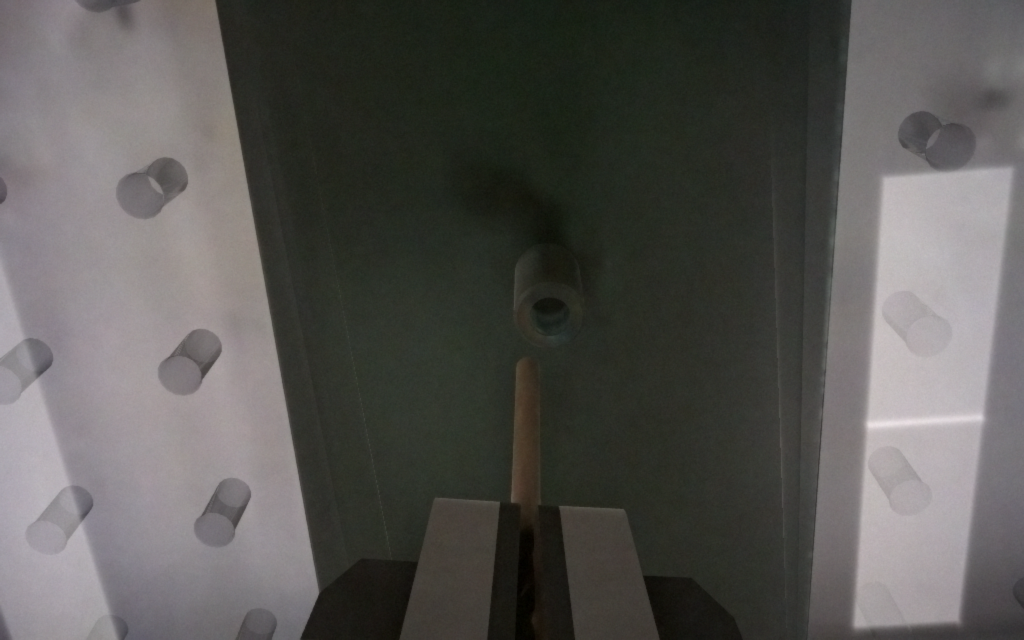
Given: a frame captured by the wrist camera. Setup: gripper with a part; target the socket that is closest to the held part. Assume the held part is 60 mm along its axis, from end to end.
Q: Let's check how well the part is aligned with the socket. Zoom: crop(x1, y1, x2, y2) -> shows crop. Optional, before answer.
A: crop(400, 230, 670, 500)
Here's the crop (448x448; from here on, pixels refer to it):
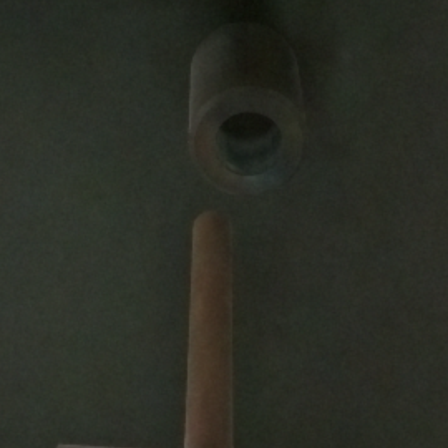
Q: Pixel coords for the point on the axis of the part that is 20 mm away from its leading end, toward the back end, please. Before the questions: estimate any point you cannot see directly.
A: (209, 416)
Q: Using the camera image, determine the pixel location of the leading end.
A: (212, 225)
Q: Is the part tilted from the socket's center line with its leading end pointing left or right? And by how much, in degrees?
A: right, 1 degree
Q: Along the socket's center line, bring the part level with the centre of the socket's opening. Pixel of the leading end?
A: (212, 197)
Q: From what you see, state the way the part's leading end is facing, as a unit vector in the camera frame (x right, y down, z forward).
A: [0.02, -0.47, 0.88]
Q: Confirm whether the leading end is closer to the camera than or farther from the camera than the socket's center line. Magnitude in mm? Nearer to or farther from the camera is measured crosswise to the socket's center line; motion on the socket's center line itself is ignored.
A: farther, 3.8 mm
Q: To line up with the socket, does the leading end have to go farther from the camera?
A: no
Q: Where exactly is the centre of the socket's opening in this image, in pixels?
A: (248, 144)
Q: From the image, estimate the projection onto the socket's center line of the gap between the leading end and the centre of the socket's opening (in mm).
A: 4.3 mm
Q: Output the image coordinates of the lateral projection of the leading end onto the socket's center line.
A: (250, 170)
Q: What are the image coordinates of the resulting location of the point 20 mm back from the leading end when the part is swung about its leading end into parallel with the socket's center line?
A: (213, 388)
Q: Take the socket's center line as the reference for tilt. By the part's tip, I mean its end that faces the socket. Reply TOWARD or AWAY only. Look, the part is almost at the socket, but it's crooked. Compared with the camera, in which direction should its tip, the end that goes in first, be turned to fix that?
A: AWAY
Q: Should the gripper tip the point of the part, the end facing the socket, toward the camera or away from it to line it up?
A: Away from it
